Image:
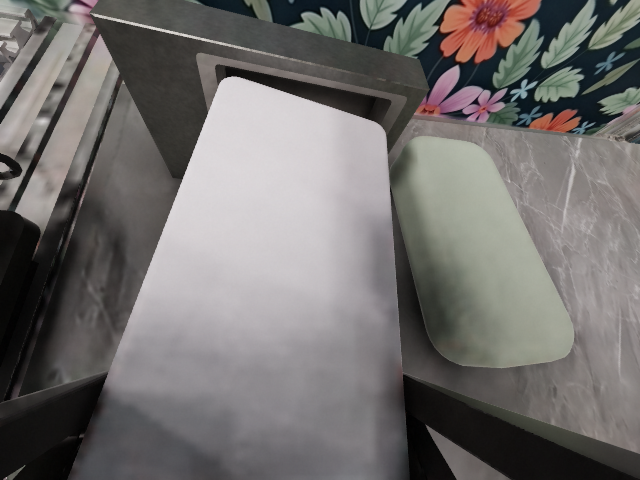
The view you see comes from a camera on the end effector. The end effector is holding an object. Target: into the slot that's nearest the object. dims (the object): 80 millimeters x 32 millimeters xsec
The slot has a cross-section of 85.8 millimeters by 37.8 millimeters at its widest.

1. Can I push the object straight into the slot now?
Not yet. Tilt the object's rear end 5° to the right, pivoting on its leading end. Turn it 4° anticlockwise, as seen from its rear end. Then guide it straight in.
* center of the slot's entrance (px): (304, 117)
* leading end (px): (304, 126)
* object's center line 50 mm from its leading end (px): (293, 205)
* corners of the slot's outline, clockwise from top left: (214, 63), (393, 100), (364, 154), (225, 133)
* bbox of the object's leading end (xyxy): [231, 72, 380, 163]
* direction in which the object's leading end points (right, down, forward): [0.07, -0.91, 0.42]
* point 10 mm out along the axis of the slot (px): (304, 130)
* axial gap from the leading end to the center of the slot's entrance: 7 mm
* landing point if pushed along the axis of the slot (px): (304, 117)
